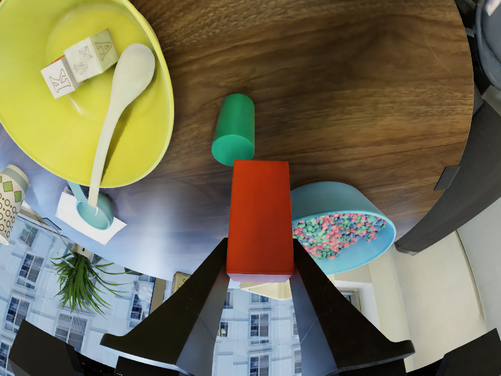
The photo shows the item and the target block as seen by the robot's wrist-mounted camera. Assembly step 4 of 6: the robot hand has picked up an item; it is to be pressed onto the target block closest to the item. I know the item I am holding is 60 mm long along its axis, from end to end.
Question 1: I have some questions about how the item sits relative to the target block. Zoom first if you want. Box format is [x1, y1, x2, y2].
[150, 80, 380, 310]
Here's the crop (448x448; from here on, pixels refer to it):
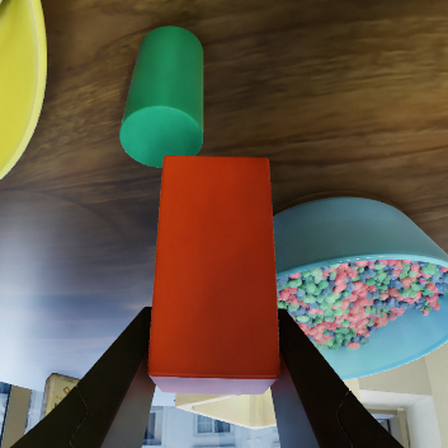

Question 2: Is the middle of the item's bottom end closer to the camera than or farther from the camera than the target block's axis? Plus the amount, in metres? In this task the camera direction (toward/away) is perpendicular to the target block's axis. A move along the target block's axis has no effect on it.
closer, 0.004 m

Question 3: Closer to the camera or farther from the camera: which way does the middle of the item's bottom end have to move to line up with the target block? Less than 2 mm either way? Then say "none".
farther

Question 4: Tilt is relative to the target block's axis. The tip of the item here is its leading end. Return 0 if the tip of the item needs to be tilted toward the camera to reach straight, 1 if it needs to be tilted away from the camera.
1

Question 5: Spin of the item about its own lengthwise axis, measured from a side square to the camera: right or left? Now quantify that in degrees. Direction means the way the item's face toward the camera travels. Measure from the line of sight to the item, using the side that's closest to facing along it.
0°

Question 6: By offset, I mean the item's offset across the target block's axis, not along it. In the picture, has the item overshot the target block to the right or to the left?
It has overshot to the right.

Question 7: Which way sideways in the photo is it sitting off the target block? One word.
right

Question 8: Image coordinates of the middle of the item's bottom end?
x=216, y=183

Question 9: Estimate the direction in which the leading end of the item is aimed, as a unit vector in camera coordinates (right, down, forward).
[0.03, -0.87, 0.49]

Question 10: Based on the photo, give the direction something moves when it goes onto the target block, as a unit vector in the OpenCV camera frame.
[0.03, -0.77, 0.64]

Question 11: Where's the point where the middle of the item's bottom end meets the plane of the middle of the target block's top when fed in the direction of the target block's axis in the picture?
x=215, y=134

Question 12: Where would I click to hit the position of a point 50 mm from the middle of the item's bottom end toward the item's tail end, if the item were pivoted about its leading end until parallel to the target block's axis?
x=215, y=339

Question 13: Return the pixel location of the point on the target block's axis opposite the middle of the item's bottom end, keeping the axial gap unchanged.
x=154, y=188
